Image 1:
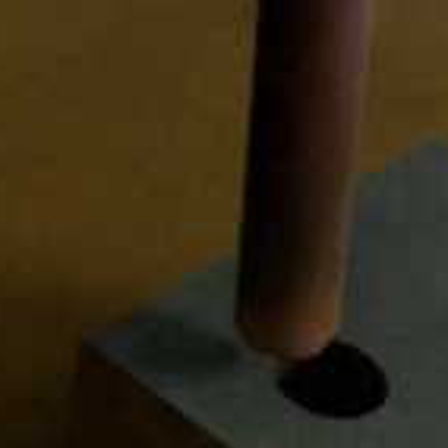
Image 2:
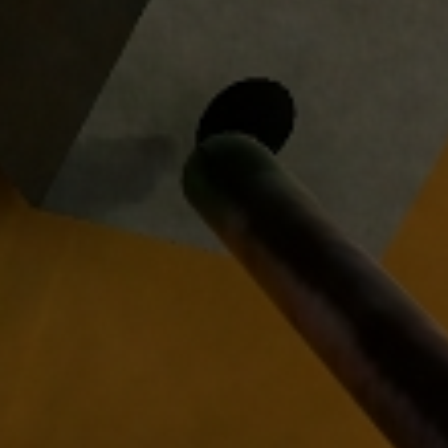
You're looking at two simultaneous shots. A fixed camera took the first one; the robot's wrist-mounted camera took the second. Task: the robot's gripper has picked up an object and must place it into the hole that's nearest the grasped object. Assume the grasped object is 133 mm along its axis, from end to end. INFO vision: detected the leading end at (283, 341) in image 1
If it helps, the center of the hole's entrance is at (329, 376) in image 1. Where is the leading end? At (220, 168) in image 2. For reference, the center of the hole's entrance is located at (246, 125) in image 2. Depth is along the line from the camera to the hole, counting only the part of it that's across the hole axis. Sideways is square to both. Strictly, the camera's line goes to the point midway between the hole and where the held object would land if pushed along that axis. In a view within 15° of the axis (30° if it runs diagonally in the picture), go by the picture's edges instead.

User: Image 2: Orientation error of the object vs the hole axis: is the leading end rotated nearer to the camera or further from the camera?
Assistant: Further

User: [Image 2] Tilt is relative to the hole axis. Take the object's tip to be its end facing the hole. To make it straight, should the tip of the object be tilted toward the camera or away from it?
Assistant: The tip should be tilted 14° toward the camera.
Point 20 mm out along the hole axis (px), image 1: (378, 200)
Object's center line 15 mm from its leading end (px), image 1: (297, 185)
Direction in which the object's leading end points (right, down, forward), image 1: [-0.09, 0.89, 0.44]
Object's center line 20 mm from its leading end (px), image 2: (292, 249)
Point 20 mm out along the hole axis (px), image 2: (347, 231)
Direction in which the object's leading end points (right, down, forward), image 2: [-0.39, -0.26, 0.88]
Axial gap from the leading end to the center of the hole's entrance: 3.8 mm
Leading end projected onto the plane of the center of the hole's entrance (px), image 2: (202, 148)
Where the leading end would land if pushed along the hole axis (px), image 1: (275, 373)

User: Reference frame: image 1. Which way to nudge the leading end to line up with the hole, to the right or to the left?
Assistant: Right

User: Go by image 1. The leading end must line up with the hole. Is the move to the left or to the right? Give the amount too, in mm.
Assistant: 4.8 mm right

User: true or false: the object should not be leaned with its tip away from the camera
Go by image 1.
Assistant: false

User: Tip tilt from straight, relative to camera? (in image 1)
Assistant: 11° toward the camera.
